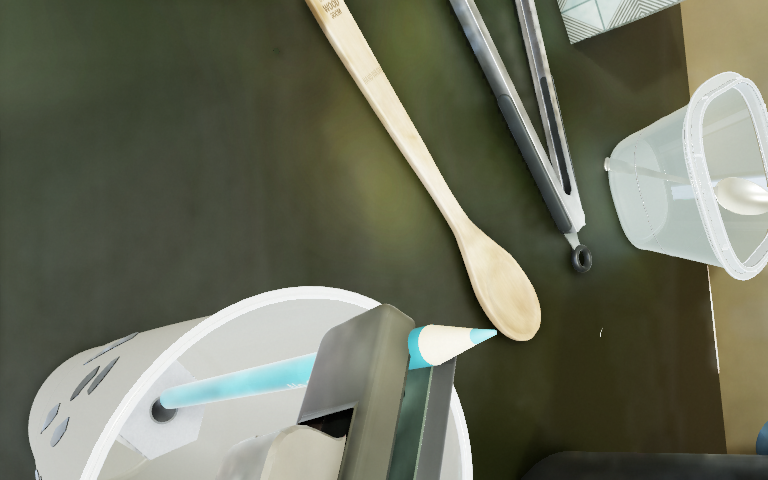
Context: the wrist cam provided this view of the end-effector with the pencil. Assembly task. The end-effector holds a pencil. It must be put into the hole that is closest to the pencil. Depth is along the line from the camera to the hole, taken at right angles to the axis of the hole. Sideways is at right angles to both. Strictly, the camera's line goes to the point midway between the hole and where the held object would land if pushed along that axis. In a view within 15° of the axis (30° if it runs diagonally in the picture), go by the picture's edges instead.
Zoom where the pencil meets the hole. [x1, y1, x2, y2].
[120, 320, 230, 430]
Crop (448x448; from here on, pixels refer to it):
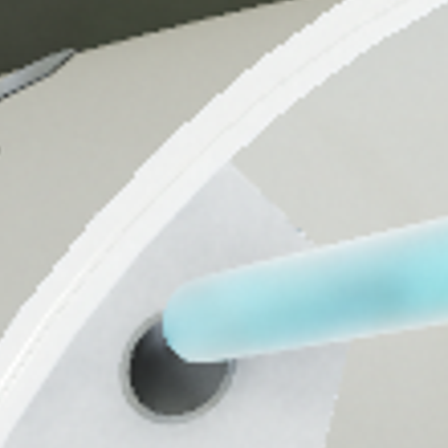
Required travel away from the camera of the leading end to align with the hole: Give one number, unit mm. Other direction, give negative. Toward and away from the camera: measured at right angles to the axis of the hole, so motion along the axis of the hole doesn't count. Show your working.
Leading end at x=200, y=320, hole at x=178, y=364
Gap along the axis ≈ 17.0 mm
Pushed straight in, it lands at x=138, y=299
Its miss has a component of 64.1 px toward the camera
Scale that way ≈ 10.63 px/mm
Offset = 64.1 / 10.63 = 6.0 mm
Answer: +6.0
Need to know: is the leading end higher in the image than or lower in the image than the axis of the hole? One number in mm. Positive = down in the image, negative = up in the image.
-4.1
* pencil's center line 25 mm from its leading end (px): x=310, y=297
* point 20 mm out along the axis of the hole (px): x=255, y=393
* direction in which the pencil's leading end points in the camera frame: [-0.61, 0.27, 0.75]
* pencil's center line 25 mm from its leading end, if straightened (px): x=308, y=355
